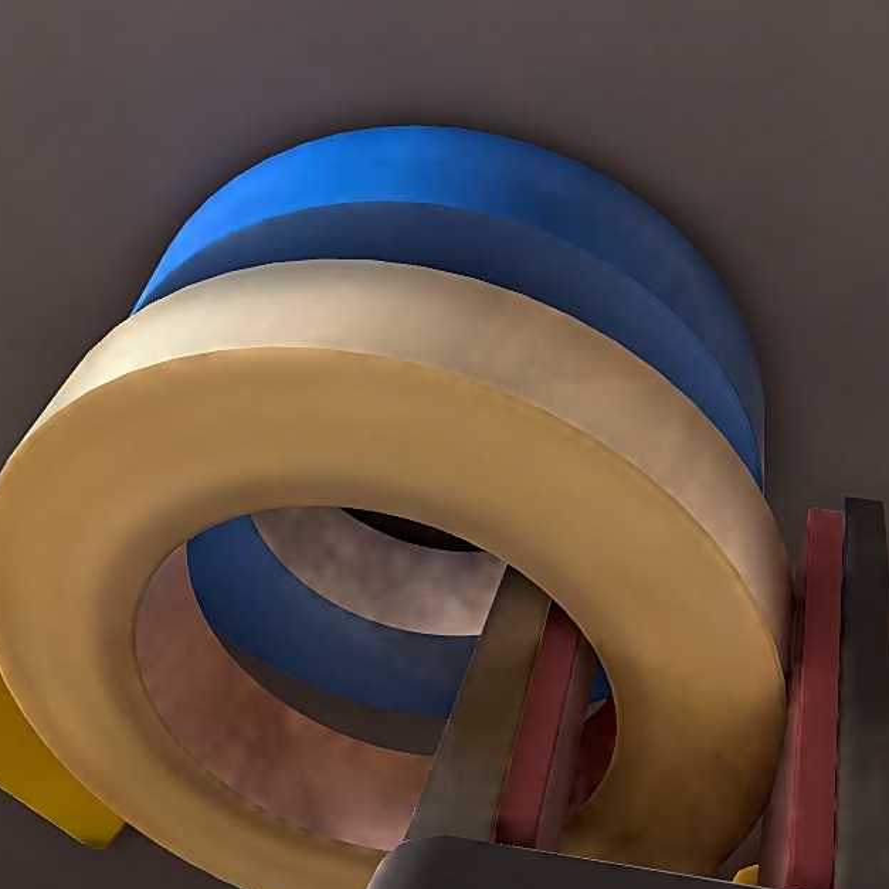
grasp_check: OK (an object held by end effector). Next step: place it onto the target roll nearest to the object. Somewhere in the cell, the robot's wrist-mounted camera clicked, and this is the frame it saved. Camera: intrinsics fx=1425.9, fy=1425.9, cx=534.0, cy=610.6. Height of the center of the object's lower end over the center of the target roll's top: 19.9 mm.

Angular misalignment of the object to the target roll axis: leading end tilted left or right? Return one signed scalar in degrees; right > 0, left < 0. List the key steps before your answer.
Leading end at [408, 602]
10 mm back along its center line: [381, 676]
If it were straight, that would be at [388, 679]
The difference has a component of 7.7 px left
At about 11.15 px/mm, that's 7.7 / 11.15 = 0.7 mm
Its rear end leans asin(0.7 / 10) = 4° that way, so its leading end points right
Answer: 4

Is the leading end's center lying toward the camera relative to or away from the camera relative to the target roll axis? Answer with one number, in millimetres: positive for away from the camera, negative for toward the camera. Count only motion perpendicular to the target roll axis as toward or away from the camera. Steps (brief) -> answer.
Leading end at [408, 602], target roll at [428, 503]
Gap along the axis ≈ 19.9 mm
Pushed straight on, it lands at [441, 470]
Its miss has a component of 35.5 px toward the camera
Scale that way ≈ 7.1 px/mm
Offset = 35.5 / 7.1 = 5.0 mm
Answer: -5.0

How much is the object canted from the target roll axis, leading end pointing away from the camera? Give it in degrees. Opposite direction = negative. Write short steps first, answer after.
Leading end at [408, 602]
10 mm back along its center line: [381, 676]
If it were straight, that would be at [388, 679]
The difference has a component of 1.4 px toward the camera
At about 7.28 px/mm, that's 1.4 / 7.28 = 0.2 mm
Its rear end leans asin(0.2 / 10) = 1° that way, so its leading end points away from the camera
Answer: 1
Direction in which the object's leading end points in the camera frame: [0.17, -0.67, 0.72]
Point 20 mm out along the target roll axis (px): [394, 636]
